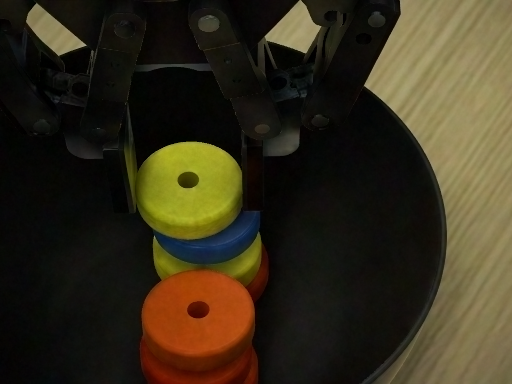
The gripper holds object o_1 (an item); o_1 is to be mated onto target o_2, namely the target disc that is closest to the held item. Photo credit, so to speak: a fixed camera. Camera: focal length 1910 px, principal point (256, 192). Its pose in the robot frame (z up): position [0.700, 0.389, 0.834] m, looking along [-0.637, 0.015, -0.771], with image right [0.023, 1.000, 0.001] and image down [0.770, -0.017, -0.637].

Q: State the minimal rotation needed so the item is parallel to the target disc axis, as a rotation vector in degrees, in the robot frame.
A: [-2, -1, 0]
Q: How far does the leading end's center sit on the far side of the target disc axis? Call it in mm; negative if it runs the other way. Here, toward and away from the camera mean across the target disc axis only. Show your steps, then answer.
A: Leading end at (190, 199), target disc at (205, 205)
Gap along the axis ≈ 1.3 mm
Pushed straight on, it lands at (190, 201)
Its miss has a component of 3.9 px to the far side
Scale that way ≈ 2.26 px/mm
Offset = 3.9 / 2.26 = 1.7 mm
Final answer: 1.7
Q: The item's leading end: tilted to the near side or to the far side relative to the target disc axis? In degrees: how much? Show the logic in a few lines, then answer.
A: If it were straight, the item would be seen about 39° from end-on
It's seen about 39° from end-on
Its top leans 39 - 39 = 0°
Final answer: 0°
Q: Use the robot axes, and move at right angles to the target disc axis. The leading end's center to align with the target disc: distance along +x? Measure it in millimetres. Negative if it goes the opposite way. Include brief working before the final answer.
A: Move right ≈ 5.1 mm, along [-0.02, 1.00, 0.00]
Move to the far side ≈ -1.7 mm, along [-1.00, -0.02, 0.00]
x: 5.1 × -0.02 + -1.7 × -1.0 = 1.6 mm
Final answer: 1.6
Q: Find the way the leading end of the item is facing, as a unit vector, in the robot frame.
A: [-0.01, 0.03, -1.00]
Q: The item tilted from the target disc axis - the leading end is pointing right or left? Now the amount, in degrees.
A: Right, 2°
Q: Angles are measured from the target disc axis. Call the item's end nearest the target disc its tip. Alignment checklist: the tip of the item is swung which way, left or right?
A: right
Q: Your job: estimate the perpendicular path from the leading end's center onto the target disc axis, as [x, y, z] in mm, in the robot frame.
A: [1.6, 5.1, 0.0]
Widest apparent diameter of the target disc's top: 108 px
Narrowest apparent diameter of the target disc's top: 83 px
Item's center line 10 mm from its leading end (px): (188, 180)
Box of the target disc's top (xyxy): [151, 164, 259, 247]
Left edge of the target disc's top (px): (151, 207)
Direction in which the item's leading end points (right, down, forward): [0.03, 0.63, 0.78]
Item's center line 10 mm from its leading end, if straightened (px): (189, 180)
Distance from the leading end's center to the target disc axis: 5.4 mm
